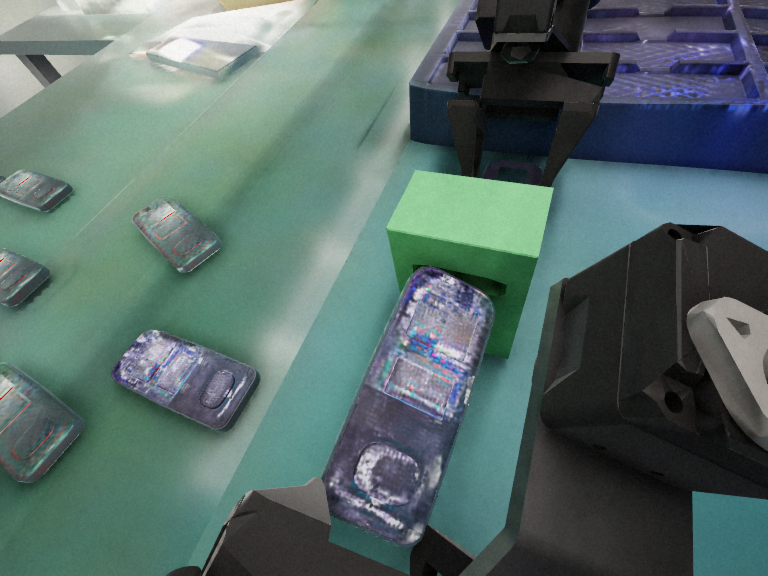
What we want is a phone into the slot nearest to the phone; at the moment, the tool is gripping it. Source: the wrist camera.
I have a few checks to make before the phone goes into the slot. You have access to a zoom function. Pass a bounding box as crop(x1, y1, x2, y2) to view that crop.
crop(160, 116, 620, 576)
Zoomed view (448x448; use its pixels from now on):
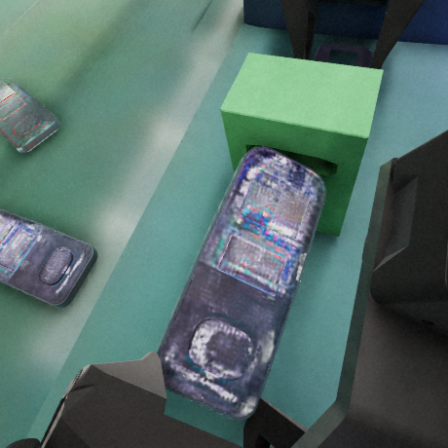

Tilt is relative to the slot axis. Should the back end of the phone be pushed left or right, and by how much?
Right, 2°

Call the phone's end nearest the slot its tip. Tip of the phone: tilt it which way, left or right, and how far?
2° to the left

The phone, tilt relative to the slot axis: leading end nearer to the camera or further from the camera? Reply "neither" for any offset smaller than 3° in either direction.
Nearer

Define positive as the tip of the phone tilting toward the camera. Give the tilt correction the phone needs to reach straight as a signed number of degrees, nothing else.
-7

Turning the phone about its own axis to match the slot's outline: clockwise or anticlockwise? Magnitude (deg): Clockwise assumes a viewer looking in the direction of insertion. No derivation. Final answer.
Anticlockwise, 26°

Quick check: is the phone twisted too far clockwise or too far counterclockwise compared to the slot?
clockwise

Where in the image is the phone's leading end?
(289, 161)

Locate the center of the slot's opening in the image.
(289, 159)

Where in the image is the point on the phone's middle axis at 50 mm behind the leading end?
(255, 250)

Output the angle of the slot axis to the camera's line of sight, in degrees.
56°

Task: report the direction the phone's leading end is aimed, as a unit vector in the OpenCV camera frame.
[0.39, -0.84, 0.37]

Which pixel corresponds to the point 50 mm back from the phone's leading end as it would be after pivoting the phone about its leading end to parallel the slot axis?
(259, 247)

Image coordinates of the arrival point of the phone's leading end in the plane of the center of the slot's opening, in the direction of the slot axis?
(289, 159)

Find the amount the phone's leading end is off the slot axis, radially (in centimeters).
0.0 cm
